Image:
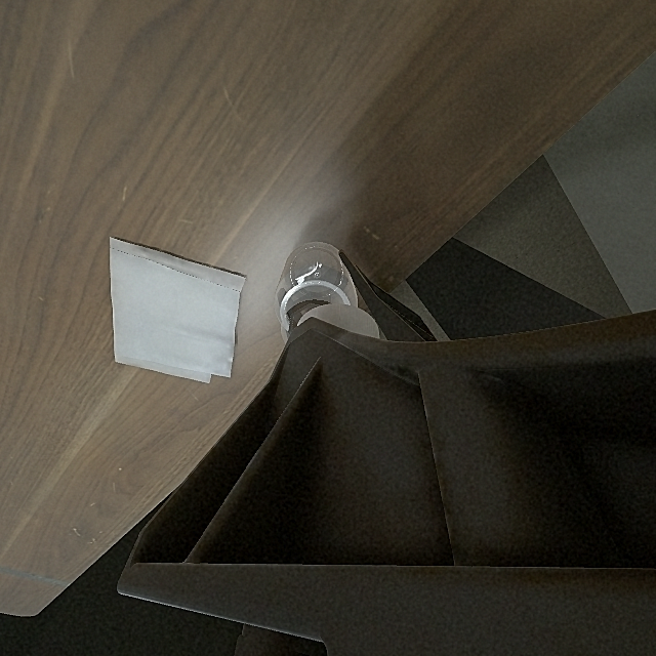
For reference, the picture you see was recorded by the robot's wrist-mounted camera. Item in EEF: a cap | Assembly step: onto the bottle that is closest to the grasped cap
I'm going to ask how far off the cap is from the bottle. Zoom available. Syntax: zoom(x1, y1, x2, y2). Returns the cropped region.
zoom(290, 280, 430, 420)
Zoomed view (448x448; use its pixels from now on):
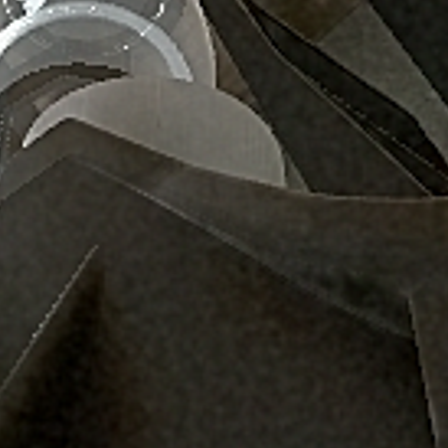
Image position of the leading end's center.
[150, 176]
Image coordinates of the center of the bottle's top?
[80, 153]
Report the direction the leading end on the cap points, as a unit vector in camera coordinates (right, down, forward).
[0.06, -0.70, 0.71]
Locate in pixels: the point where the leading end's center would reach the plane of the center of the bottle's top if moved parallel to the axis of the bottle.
[148, 150]
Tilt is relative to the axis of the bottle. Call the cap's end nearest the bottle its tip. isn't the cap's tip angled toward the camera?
yes
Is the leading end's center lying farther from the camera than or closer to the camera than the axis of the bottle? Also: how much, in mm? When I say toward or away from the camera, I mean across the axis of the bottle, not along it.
0.0 mm
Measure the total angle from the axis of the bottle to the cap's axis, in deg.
15.1°
